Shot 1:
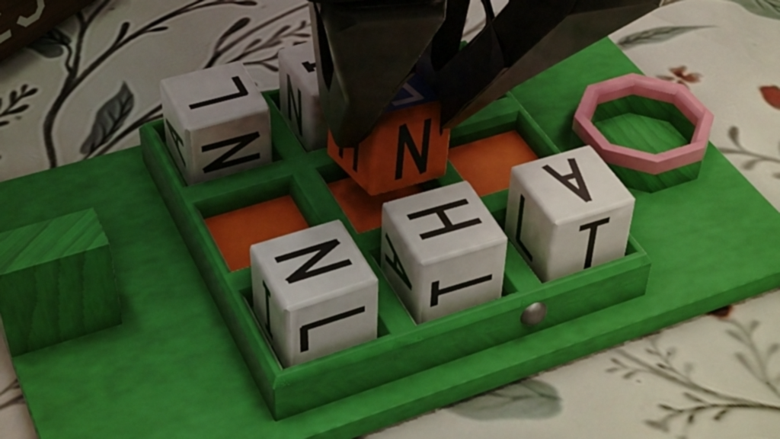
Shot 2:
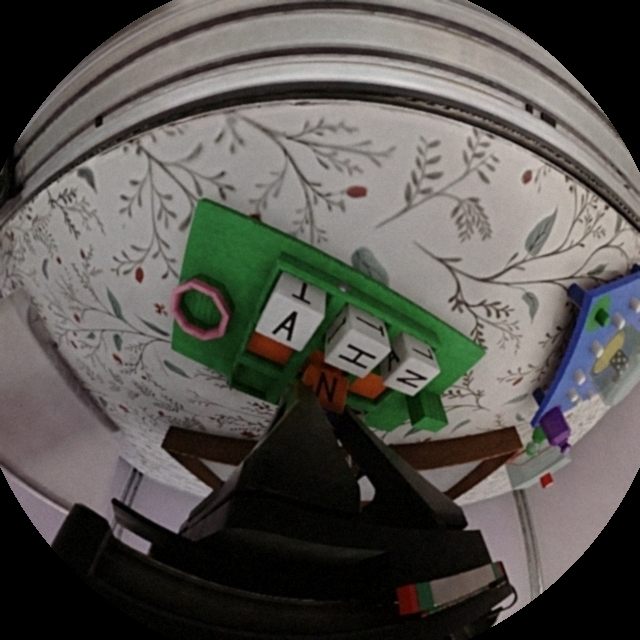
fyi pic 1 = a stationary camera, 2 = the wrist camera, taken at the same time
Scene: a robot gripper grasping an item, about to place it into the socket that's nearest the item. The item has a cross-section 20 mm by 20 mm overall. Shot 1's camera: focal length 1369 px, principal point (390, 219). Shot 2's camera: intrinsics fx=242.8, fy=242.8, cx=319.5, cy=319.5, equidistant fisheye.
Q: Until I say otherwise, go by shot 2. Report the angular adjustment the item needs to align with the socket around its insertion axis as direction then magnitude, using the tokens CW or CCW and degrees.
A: CW 6
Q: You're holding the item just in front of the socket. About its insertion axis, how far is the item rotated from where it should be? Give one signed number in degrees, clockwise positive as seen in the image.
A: -6°
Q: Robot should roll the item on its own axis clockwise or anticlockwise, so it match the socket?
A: clockwise
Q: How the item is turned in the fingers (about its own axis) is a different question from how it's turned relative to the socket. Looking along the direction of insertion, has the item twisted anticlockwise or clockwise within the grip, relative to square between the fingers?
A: anticlockwise
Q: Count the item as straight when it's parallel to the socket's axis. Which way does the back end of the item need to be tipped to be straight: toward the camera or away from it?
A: The back end needs to be tipped toward the camera.
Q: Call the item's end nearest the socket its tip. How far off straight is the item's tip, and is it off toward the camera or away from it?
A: 4°, toward the camera
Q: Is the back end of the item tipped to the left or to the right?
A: left
